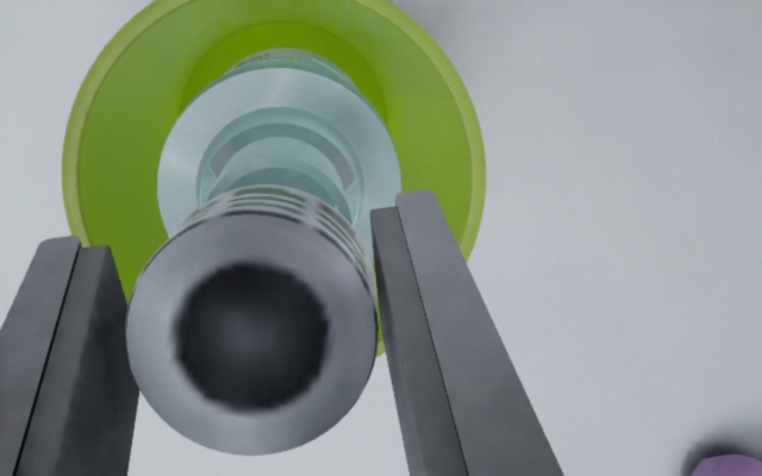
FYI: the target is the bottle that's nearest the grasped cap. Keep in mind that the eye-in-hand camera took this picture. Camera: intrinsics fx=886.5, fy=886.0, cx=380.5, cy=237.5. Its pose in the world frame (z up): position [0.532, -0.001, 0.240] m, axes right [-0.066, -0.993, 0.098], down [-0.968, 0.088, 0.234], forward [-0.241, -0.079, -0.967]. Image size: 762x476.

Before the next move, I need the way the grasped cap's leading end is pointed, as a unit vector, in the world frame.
[-0.11, -0.03, -0.99]
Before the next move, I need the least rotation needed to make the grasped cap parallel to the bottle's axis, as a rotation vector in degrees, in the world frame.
[2, -6, 0]
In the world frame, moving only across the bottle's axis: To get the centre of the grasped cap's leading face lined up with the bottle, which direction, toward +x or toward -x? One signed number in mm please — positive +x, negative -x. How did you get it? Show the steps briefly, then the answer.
Move to the right ≈ 1.3 mm, along [-0.07, -1.00, 0.00]
Move toward the bottom of the picture ≈ -6.2 mm, along [-1.00, 0.07, 0.00]
x: 1.3 × -0.07 + -6.2 × -1.0 = 6.1 mm
So: 6.1
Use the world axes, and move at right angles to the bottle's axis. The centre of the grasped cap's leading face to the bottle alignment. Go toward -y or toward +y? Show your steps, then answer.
Move to the right ≈ 1.3 mm, along [-0.07, -1.00, 0.00]
Move toward the bottom of the picture ≈ -6.2 mm, along [-1.00, 0.07, 0.00]
y: 1.3 × -1.0 + -6.2 × 0.07 = -1.7 mm
So: -y
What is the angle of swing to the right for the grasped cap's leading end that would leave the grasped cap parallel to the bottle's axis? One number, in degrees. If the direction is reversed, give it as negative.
-2
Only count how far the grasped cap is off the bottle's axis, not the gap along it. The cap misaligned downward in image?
Yes
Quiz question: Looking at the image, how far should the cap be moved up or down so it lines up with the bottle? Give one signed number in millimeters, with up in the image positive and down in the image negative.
+6.2 mm
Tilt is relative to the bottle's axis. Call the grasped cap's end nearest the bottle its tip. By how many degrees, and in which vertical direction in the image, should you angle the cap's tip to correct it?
6° up
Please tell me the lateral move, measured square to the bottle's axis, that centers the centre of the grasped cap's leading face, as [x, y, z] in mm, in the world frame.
[6.1, -1.7, 0.0]
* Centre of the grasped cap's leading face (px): (267, 293)
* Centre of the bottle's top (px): (276, 231)
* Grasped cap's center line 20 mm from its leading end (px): (254, 330)
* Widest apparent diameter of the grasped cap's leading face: 219 px
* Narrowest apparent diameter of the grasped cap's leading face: 213 px
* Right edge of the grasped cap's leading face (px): (375, 291)
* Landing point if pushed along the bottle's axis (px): (268, 277)
